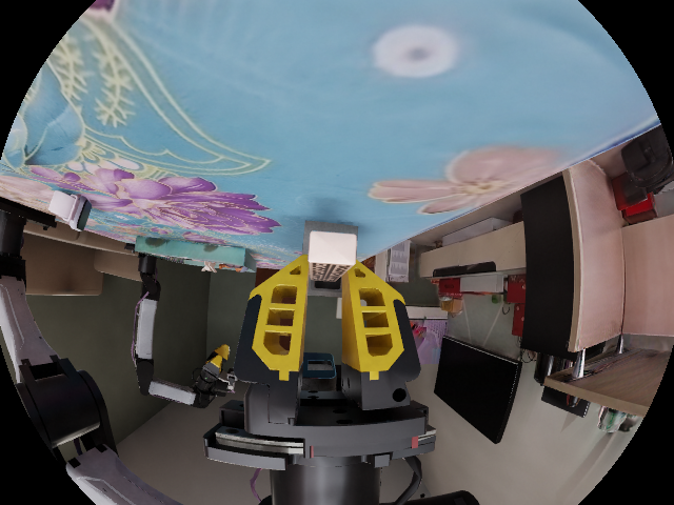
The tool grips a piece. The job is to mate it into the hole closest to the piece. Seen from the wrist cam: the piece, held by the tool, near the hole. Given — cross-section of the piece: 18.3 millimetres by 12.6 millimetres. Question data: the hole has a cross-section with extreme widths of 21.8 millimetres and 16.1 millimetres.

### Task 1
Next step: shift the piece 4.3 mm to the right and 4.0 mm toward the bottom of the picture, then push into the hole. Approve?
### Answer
No. Tilt the piece's rear end 4° toward the bottom of the picture, pivoting on its leading end. Then make that move, and push it straight in.
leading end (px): [323, 272]
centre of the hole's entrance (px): [329, 278]
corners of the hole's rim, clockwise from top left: [315, 266], [345, 268], [343, 290], [313, 288]
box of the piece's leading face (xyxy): [310, 262, 336, 281]
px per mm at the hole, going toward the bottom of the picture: 1.4
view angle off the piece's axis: 7°
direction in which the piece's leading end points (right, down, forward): [-0.10, 0.20, 0.98]

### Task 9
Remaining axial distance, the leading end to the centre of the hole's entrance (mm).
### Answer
Hard to tell from nearly end-on: about 0 to 19 mm. A look from the side would settle it.
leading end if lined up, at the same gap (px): [329, 278]
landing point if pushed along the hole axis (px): [323, 272]
